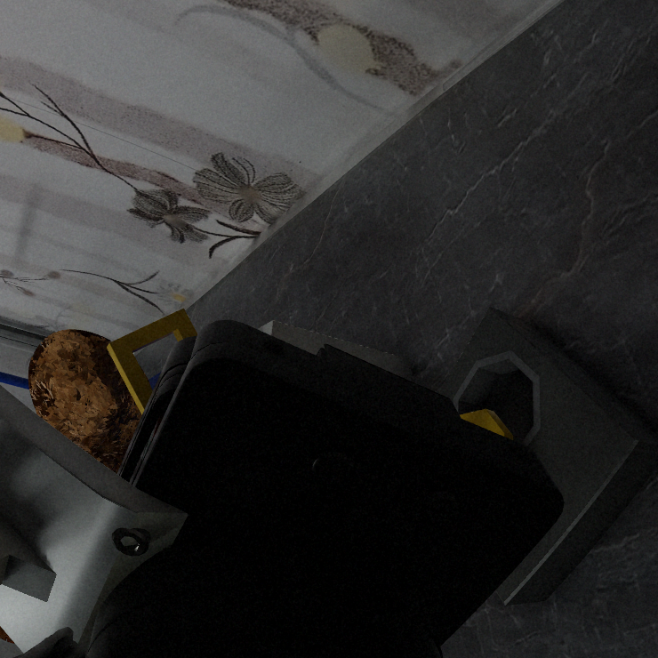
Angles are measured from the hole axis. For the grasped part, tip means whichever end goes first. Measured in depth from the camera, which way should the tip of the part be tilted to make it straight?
Away from the camera
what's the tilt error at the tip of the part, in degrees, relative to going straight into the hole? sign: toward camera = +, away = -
+4.3°
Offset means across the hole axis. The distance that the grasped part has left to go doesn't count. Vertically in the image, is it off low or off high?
Low
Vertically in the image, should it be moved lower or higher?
Higher
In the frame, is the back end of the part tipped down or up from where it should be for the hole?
up
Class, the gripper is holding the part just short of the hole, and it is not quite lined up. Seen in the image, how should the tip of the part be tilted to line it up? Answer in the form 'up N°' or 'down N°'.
up 5.3°
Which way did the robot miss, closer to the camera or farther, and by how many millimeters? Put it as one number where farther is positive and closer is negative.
-1.6 mm
